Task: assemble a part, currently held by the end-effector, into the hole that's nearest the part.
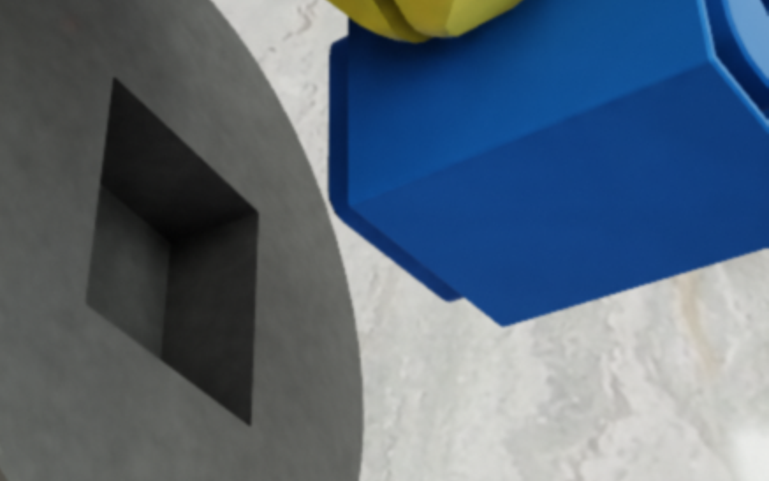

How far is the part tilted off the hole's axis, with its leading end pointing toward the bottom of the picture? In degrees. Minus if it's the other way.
3
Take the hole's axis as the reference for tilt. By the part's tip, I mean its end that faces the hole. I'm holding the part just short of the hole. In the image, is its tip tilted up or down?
Down
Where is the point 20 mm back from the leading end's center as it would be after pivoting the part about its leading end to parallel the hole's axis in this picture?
x=551, y=116
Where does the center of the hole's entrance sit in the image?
x=182, y=252
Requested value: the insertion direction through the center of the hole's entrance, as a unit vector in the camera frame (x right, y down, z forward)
[-0.78, 0.29, 0.56]
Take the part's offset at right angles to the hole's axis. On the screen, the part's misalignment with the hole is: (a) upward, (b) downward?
(a) upward
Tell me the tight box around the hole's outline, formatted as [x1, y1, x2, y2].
[85, 75, 258, 427]
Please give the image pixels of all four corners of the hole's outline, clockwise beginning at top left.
x=113, y=75, x=258, y=212, x=251, y=427, x=85, y=303
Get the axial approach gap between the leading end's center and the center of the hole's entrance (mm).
32 mm
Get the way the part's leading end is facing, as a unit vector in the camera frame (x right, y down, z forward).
[-0.71, 0.32, 0.63]
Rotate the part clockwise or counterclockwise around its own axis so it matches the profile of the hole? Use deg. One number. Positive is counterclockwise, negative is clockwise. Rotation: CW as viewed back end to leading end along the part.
-1
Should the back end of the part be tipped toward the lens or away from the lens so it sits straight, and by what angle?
Away from the lens, 5°
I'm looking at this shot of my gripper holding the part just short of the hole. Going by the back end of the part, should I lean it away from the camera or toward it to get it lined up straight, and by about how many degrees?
Away from the camera, 5°
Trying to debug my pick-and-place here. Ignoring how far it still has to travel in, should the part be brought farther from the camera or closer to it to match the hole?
Farther
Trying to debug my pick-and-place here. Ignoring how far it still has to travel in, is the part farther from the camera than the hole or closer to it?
Closer
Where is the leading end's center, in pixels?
x=391, y=172
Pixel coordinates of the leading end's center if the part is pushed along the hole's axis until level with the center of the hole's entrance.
x=176, y=247
